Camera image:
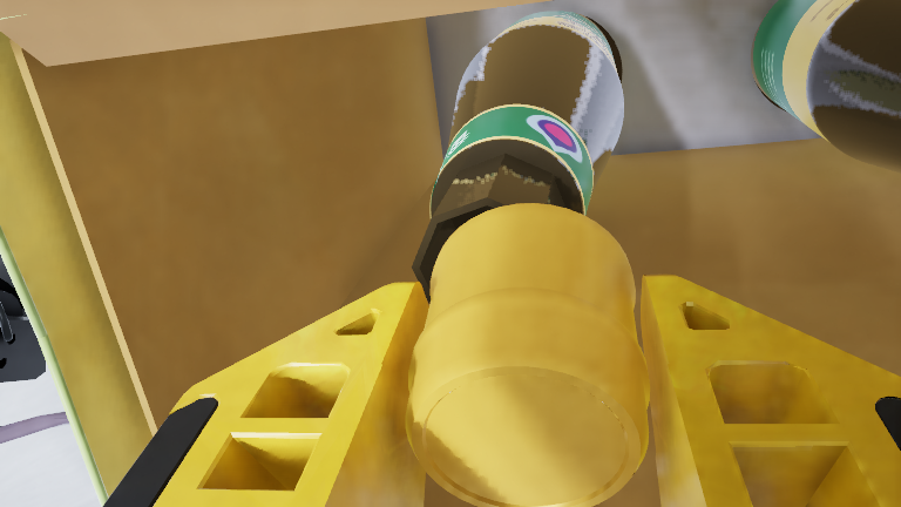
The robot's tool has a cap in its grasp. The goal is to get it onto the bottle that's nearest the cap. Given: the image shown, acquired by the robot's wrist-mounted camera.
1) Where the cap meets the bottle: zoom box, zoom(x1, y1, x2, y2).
zoom(290, 87, 710, 507)
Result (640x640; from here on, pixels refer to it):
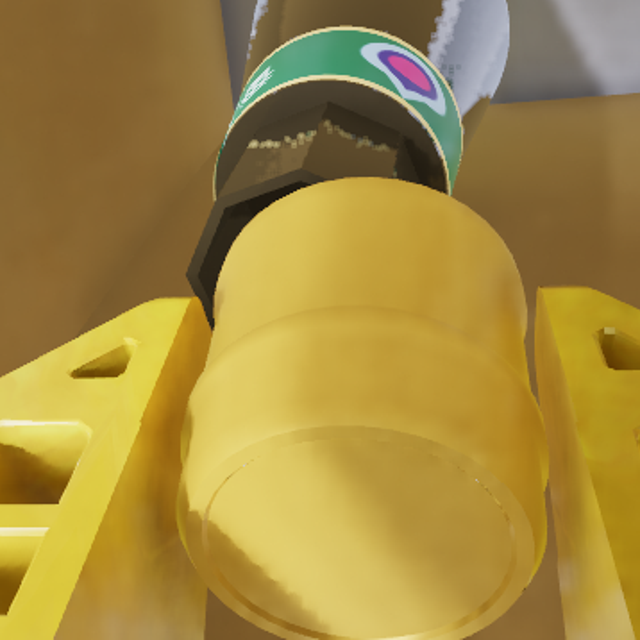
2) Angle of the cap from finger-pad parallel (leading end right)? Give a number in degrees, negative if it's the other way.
0
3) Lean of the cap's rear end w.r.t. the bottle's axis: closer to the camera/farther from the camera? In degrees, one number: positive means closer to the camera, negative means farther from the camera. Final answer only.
-12
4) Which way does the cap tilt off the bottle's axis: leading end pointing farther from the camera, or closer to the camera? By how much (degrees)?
12° closer
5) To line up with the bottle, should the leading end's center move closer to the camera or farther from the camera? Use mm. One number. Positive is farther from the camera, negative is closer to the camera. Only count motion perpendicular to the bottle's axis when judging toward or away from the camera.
+2.8
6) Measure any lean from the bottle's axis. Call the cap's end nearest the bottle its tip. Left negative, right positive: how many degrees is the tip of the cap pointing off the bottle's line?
-5°
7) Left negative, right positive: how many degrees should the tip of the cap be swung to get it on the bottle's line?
5°
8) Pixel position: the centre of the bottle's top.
[300, 282]
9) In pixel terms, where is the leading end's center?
[367, 306]
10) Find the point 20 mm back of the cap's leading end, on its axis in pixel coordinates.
[361, 434]
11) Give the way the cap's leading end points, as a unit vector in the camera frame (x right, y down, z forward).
[0.12, -0.58, 0.81]
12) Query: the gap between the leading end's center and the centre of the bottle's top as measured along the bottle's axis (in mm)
7.7
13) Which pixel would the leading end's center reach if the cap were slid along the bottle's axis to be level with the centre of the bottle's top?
[372, 278]
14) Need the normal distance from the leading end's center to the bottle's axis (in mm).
8.7
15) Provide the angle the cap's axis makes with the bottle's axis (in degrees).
13
